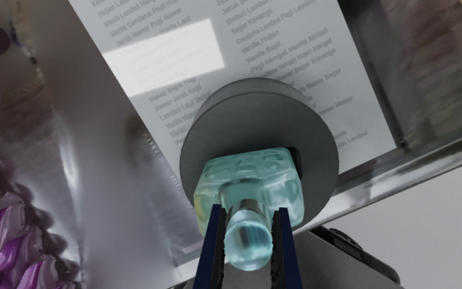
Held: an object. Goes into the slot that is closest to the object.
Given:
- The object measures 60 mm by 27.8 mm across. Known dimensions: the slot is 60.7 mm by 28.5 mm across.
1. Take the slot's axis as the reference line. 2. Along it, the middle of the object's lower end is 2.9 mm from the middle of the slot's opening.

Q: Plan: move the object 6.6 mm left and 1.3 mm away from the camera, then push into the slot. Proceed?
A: No. That move goes the wrong way. Tilt the object's rear end 5° away from the camera, pivoting on its leading end. Shift the object 6.6 mm right and 1.3 mm away from the camera. Then push it straight in.
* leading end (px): [249, 170]
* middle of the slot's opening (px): [258, 170]
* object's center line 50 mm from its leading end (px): [248, 198]
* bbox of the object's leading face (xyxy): [204, 145, 294, 195]
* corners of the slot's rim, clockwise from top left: [212, 158], [298, 144], [303, 182], [220, 194]
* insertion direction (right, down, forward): [0.03, -0.33, 0.94]
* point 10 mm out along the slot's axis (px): [259, 176]
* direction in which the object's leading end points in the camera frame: [0.05, -0.25, 0.97]
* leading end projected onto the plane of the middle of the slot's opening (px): [249, 169]
